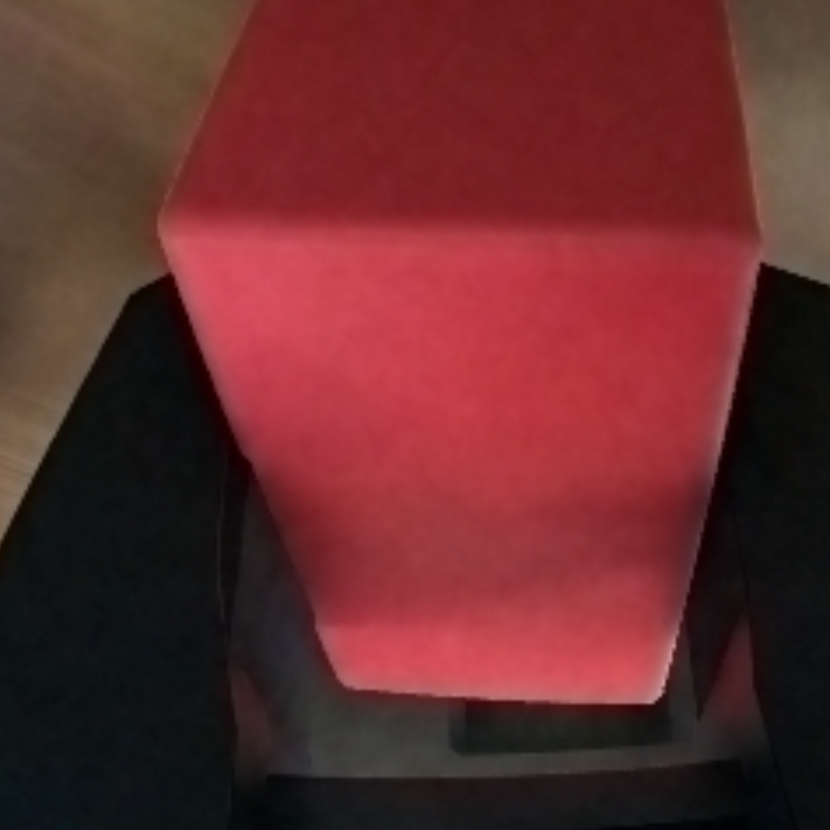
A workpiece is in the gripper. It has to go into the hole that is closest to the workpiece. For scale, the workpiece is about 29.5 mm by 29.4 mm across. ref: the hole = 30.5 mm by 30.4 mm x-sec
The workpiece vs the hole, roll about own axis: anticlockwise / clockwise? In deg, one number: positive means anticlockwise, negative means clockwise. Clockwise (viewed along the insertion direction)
-6

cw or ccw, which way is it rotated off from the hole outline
cw

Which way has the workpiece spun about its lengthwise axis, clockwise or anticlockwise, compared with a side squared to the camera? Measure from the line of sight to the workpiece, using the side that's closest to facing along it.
clockwise
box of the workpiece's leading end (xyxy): [337, 433, 661, 708]
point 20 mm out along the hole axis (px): (581, 580)

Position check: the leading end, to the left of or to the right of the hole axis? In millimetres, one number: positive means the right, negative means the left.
-7.3
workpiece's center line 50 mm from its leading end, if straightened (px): (493, 287)

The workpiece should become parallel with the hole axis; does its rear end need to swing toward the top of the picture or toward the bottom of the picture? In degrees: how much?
down, 8 degrees

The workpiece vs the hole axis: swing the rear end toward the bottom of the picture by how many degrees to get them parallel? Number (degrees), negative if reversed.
+8
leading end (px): (508, 564)
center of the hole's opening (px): (574, 629)

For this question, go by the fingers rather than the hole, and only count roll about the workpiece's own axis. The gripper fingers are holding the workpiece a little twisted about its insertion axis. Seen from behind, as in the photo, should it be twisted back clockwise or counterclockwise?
Counterclockwise

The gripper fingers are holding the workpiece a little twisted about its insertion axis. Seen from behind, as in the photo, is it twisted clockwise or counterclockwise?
Clockwise
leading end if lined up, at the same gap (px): (584, 556)
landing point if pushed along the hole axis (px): (513, 635)
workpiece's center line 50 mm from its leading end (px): (484, 194)
